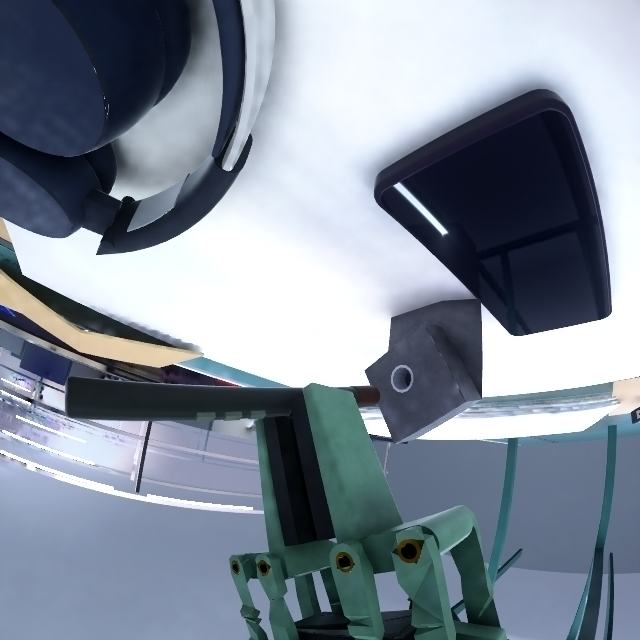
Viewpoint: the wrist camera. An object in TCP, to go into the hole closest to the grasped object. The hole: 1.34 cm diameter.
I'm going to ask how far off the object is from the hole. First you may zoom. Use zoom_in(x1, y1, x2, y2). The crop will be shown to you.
zoom_in(320, 340, 420, 440)
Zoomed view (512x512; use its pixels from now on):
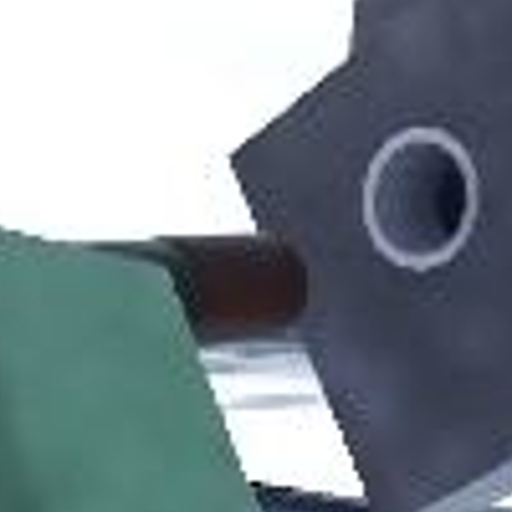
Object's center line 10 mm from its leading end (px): [213, 290]

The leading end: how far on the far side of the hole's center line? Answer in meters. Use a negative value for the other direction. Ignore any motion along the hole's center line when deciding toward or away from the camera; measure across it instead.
-0.001
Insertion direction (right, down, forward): [0.77, 0.16, 0.62]
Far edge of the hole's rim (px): [372, 199]

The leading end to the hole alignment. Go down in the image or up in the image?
Up
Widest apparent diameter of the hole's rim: 116 px
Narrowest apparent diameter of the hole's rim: 92 px
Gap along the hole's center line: 0.027 m
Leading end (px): [267, 285]
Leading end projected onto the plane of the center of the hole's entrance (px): [421, 282]
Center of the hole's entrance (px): [419, 198]

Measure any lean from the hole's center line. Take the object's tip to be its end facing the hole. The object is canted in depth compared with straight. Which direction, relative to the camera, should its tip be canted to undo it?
Toward the camera
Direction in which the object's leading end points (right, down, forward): [0.65, 0.15, 0.74]
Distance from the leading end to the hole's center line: 0.010 m
